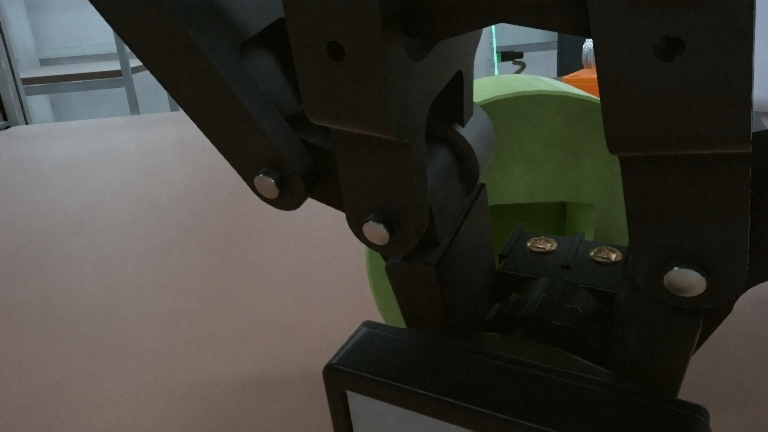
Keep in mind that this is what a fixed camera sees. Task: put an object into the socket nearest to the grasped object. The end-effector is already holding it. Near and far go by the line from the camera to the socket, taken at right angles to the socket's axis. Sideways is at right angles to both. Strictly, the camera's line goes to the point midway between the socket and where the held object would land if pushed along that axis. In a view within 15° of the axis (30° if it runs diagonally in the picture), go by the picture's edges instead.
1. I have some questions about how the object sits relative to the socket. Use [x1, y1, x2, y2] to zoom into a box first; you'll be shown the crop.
[348, 12, 768, 432]
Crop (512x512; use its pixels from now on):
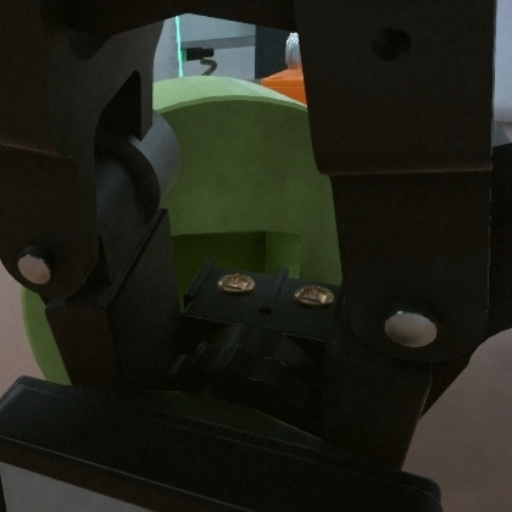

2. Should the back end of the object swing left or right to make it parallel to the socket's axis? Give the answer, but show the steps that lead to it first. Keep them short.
Leading end at (280, 323)
30 mm back along its center line: (235, 431)
If it were straight, that would be at (338, 415)
The difference has a component of 98.3 px left
At about 7.18 px/mm, that's 98.3 / 7.18 = 13.7 mm
Its back end leans asin(13.7 / 30) = 27° that way, so its leading end points right
So: Right

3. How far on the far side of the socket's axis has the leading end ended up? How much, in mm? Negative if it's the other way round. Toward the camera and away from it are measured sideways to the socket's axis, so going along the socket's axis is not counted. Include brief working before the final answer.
Leading end at (280, 323), socket at (221, 299)
Gap along the axis ≈ 9.5 mm
Pushed straight in, it lands at (267, 302)
Its miss has a component of 23.0 px to the far side
Scale that way ≈ 4.79 px/mm
Offset = 23.0 / 4.79 = 4.8 mm
So: 4.8

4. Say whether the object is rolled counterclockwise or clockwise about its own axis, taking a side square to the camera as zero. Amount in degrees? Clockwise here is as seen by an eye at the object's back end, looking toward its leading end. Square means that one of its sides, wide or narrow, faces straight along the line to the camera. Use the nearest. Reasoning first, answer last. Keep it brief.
Across its leading end, its midline runs from (207, 310) to (361, 337)
Square to the camera, that would run from (209, 294) to (356, 354)
So it's rolled about 15° counterclockwise
So: 15° counterclockwise

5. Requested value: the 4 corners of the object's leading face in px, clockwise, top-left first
(207, 256), (368, 279), (355, 391), (207, 360)

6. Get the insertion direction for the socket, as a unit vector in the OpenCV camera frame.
[0.05, -0.32, 0.94]

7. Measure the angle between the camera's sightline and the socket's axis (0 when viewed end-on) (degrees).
25

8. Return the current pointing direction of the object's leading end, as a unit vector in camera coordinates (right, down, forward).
[0.47, -0.45, 0.76]
